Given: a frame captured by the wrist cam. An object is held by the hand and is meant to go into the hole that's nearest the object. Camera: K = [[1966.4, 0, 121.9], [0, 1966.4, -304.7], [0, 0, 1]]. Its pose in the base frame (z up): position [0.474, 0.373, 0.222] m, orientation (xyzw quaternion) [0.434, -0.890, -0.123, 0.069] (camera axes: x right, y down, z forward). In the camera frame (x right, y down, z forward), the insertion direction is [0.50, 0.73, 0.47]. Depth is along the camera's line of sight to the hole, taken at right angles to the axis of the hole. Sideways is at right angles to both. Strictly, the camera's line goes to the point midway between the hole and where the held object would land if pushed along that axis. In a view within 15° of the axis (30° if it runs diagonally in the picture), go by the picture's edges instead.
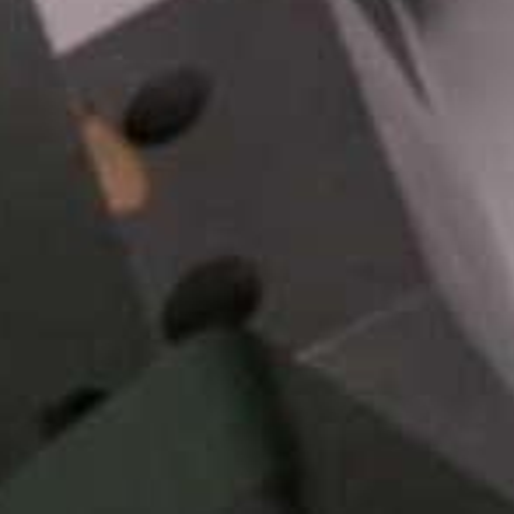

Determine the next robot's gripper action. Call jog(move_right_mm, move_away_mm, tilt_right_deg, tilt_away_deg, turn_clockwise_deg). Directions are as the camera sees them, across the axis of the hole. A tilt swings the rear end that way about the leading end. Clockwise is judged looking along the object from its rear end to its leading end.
jog(-0.5, -0.3, 7, -14, 0)
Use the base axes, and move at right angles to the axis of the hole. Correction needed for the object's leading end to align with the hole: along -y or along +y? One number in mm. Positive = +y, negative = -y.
0
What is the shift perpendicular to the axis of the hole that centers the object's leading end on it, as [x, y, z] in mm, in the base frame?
[0.0, 0.4, 0.4]
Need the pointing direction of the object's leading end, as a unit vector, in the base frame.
[-1.00, -0.08, -0.05]
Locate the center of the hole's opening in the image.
(210, 303)
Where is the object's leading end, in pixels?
(138, 204)
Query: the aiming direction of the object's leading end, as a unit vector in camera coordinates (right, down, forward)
[0.67, 0.69, 0.26]
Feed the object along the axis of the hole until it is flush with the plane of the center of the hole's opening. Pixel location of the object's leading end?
(214, 297)
